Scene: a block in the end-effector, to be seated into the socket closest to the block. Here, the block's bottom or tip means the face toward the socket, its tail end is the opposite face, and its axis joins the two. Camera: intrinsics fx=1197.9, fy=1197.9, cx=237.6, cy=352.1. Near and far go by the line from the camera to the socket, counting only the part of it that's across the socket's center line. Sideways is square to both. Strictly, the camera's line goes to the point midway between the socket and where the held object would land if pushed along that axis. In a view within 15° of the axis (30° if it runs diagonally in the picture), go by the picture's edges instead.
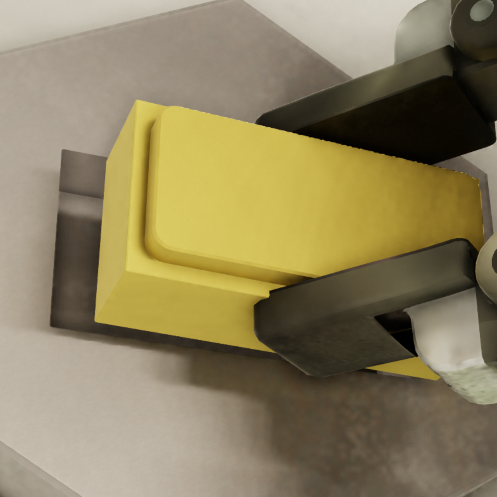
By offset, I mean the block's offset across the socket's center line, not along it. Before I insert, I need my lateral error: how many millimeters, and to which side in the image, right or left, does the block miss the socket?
5.9 mm, right
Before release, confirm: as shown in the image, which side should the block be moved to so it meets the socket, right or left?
Left
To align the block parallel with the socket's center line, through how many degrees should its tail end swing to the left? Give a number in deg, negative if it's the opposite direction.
+1
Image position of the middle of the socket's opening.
[238, 265]
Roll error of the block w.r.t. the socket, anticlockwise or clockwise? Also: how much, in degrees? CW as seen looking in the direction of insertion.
1° clockwise
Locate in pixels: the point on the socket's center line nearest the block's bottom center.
[251, 247]
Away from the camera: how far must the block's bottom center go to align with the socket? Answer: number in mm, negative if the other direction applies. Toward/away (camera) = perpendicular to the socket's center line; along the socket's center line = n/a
+1.5
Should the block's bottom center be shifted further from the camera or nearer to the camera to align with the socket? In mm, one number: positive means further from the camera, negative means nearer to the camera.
+1.5
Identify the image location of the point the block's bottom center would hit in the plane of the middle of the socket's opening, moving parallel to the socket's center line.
[260, 289]
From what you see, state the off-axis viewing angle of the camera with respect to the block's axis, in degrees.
35
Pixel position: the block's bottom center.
[274, 272]
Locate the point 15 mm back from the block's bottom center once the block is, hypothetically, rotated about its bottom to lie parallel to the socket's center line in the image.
[305, 231]
